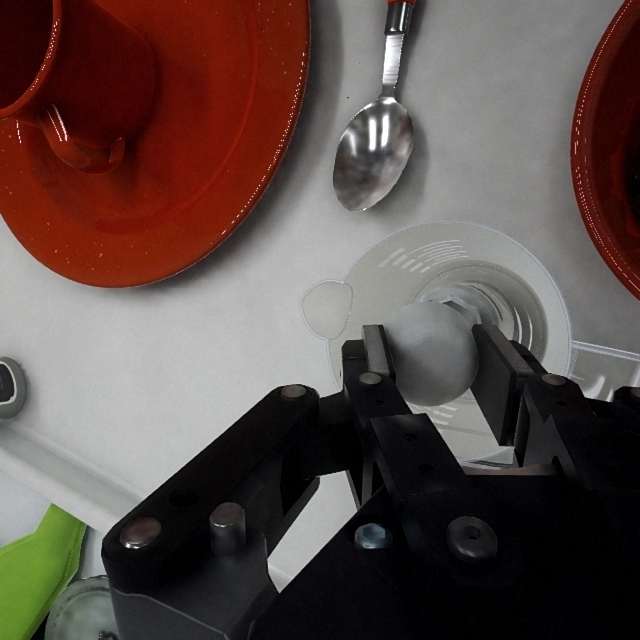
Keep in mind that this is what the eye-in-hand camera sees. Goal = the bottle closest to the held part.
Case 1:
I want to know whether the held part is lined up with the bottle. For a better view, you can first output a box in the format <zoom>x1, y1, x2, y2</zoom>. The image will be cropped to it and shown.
<zoom>330, 270, 530, 470</zoom>
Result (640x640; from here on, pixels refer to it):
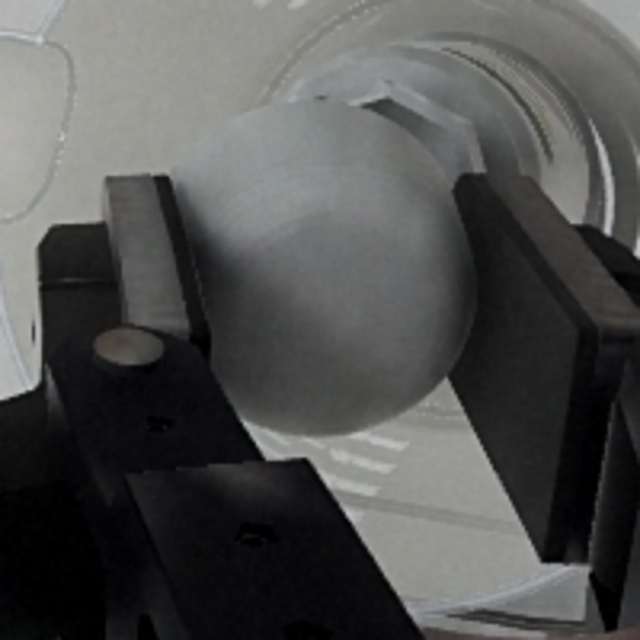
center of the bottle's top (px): (366, 193)
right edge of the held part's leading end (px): (459, 228)
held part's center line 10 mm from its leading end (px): (318, 291)

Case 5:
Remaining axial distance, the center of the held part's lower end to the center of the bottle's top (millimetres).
Unclear from nearly end-on: probably 15 to 36 mm. A side view would settle it.
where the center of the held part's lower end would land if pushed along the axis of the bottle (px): (348, 235)

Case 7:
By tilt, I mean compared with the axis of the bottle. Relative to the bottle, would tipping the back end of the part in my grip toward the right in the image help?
No

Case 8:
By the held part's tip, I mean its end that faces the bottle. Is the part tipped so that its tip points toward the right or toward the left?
Its tip points toward the left.

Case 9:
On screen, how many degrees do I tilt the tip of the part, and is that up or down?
20°, down

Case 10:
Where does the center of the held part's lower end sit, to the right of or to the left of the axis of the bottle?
left

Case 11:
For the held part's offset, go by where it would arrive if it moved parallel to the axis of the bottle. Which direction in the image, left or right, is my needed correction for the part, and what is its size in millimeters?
Right, 2.1 mm

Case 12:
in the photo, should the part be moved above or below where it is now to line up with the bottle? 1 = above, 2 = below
1

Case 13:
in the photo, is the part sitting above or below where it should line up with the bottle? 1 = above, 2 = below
2
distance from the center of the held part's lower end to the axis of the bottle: 5.3 mm
